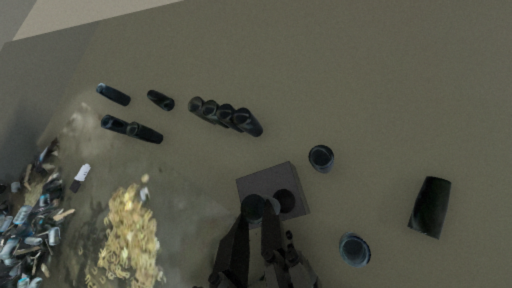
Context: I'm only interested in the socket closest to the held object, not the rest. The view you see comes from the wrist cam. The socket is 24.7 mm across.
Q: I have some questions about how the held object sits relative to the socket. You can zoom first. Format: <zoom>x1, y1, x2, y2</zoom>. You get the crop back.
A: <zoom>220, 160, 320, 260</zoom>
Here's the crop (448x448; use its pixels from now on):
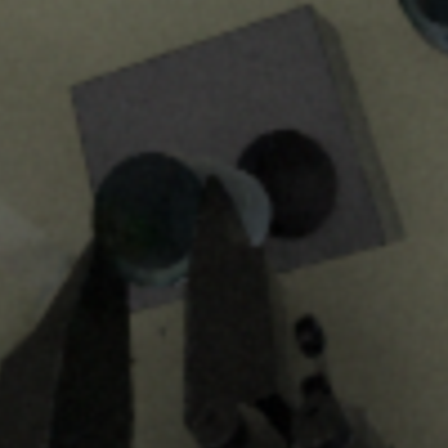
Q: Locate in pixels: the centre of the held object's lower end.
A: (231, 211)
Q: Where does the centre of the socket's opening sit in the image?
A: (284, 183)
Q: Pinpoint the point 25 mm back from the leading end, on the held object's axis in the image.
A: (197, 214)
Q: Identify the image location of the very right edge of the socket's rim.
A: (338, 183)
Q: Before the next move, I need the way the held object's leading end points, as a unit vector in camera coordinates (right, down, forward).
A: [0.35, 0.25, 0.90]
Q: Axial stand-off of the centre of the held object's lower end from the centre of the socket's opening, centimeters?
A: Hard to tell from nearly end-on: about 0.00 to 1.70 cm. A look from the side would help.
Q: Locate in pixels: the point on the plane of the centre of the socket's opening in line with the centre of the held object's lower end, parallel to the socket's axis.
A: (234, 211)
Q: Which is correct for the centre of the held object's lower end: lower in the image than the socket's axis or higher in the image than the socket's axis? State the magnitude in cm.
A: 0.62 cm lower
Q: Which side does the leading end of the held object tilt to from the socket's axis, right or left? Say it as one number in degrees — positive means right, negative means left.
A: 0
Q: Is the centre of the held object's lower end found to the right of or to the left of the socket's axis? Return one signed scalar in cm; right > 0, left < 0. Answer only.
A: -1.23
